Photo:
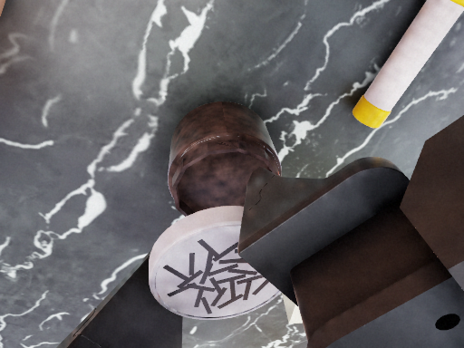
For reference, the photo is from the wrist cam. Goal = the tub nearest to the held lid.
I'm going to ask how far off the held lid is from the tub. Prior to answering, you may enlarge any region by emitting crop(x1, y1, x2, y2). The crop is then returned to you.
crop(70, 88, 330, 348)
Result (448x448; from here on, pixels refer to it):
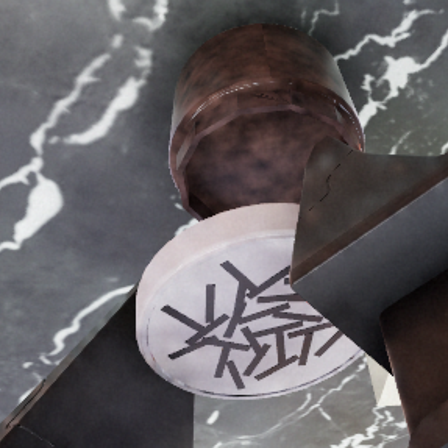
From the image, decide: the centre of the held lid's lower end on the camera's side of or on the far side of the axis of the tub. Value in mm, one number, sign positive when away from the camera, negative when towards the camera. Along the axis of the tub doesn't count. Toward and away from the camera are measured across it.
4
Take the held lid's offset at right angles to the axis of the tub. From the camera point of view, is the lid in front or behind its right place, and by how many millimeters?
Behind, 4 mm
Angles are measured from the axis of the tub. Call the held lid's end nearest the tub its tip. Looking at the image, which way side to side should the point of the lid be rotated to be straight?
Right
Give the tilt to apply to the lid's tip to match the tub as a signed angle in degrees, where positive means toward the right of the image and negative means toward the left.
+4°
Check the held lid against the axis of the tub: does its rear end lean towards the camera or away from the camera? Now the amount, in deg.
towards, 2 deg
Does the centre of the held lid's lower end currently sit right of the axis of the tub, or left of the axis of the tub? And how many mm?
left, 5 mm
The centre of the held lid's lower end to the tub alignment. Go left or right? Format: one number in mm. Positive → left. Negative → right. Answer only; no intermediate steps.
-5
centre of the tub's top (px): x=271, y=181
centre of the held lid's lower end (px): x=261, y=293
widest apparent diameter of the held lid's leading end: 247 px
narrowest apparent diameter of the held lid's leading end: 161 px
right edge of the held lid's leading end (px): x=380, y=271
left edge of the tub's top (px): x=177, y=192
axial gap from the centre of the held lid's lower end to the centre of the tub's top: 27 mm
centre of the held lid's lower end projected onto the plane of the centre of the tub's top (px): x=251, y=197
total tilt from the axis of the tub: 4 deg
